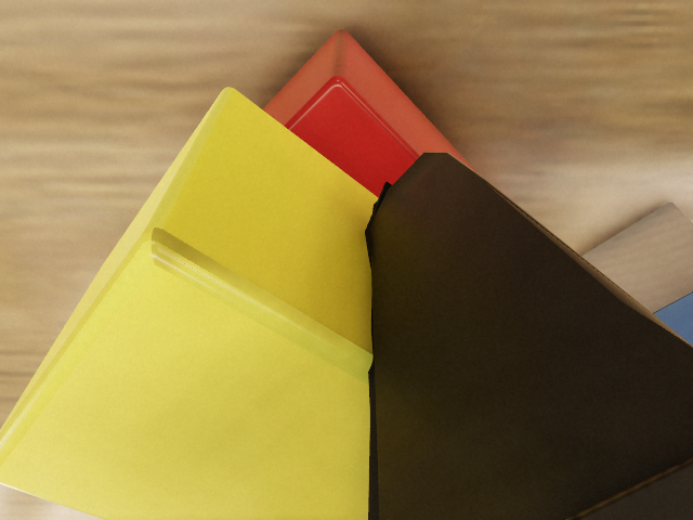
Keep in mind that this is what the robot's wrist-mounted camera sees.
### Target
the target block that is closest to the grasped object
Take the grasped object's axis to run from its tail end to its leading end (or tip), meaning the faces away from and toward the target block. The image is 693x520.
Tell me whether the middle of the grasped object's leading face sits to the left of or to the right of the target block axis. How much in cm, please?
left, 0.6 cm
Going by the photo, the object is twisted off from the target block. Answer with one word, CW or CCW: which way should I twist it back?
CW
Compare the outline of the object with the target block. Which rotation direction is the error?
Counterclockwise
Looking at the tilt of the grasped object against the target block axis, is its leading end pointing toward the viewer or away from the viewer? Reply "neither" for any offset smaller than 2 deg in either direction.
neither
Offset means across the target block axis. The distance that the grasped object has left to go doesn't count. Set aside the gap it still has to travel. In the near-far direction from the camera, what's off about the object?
It's too near the camera.
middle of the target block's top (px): (397, 255)
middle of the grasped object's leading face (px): (363, 313)
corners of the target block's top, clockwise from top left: (337, 70), (563, 302), (437, 377), (208, 202)
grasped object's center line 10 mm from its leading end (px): (366, 369)
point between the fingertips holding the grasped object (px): (357, 343)
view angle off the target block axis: 36 deg
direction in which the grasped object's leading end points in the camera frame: [-0.01, -0.58, 0.81]
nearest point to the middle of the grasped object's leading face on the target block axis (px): (409, 357)
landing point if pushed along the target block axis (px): (361, 215)
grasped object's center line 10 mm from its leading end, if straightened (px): (364, 370)
